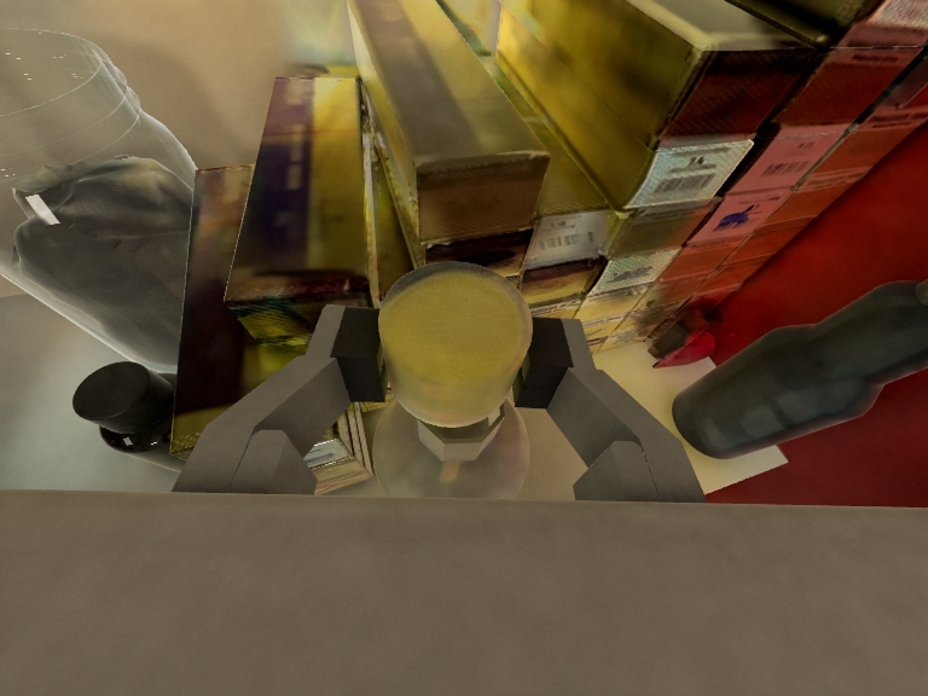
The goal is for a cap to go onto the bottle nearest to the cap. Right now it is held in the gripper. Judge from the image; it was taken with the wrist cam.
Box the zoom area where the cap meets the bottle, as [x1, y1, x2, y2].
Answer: [350, 290, 540, 480]
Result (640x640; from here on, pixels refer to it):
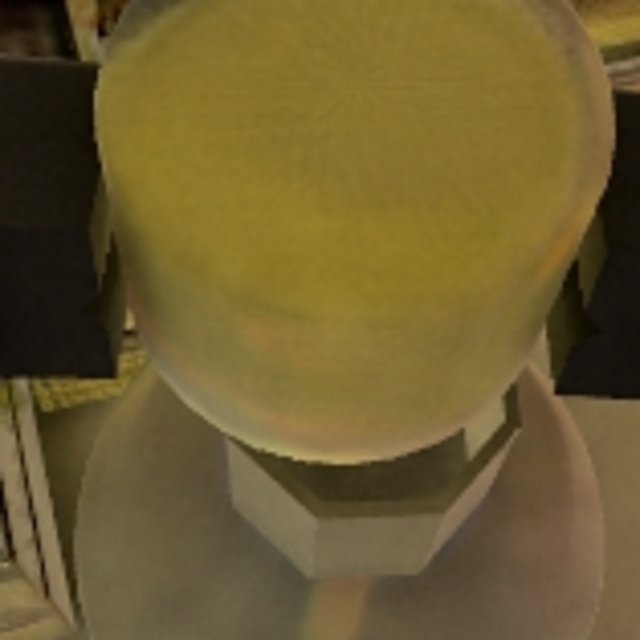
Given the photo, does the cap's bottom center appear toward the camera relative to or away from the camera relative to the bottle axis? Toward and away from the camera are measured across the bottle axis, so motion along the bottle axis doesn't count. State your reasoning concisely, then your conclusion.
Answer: Bottom at (339, 268), bottle at (371, 374)
Gap along the axis ≈ 14.6 mm
Pushed straight on, it lands at (331, 342)
Its miss has a component of 25.9 px away from the camera
Scale that way ≈ 10.08 px/mm
Offset = 25.9 / 10.08 = 2.6 mm
Final answer: Away
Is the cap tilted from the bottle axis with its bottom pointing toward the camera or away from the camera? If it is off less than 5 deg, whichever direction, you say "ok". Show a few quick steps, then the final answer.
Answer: Bottom at (339, 268)
20 mm back along its center line: (354, 125)
If it were straight, that would be at (353, 128)
The difference has a component of 2.6 px away from the camera
At about 12.24 px/mm, that's 2.6 / 12.24 = 0.2 mm
Its top leans asin(0.2 / 20) = 1° that way, so its bottom points toward the camera
Final answer: ok
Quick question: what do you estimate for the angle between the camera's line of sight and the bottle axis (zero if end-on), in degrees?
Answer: 23 deg
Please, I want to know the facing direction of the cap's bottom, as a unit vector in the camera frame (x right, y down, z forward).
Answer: [-0.08, 0.53, 0.84]
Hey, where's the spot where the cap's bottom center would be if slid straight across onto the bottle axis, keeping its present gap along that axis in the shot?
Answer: (384, 303)
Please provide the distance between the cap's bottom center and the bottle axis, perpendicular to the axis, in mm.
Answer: 4.8 mm
